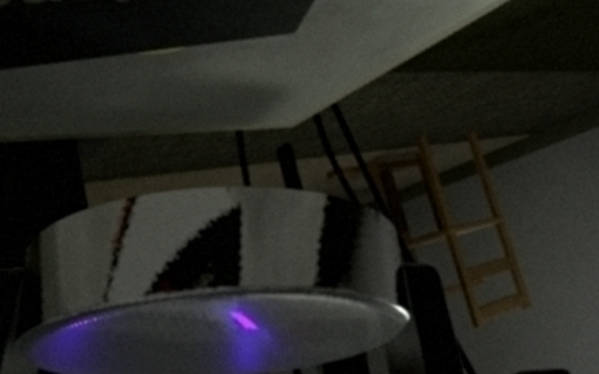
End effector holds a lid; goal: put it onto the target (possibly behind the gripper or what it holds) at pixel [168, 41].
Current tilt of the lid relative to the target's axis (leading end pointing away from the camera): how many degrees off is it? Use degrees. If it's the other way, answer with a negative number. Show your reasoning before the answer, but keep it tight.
If it were straight, the lid would be seen about 85° from end-on
It's seen about 72° from end-on
Its tail end leans 85 - 72 = 13° toward the camera, so its leading end points away from the camera
Final answer: +13
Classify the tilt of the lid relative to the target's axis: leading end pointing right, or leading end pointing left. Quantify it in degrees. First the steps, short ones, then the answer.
Leading end at (219, 260)
10 mm back along its center line: (221, 317)
If it were straight, that would be at (232, 317)
The difference has a component of 11.1 px left
At about 5.96 px/mm, that's 11.1 / 5.96 = 1.9 mm
Its tail end leans asin(1.9 / 10) = 11° that way, so its leading end points right
Final answer: 11 deg right
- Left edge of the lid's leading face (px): (33, 274)
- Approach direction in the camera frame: [-0.26, -0.94, 0.23]
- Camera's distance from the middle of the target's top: 13.5 cm
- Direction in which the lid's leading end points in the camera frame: [-0.10, -0.87, 0.47]
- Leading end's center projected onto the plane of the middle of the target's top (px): (169, 40)
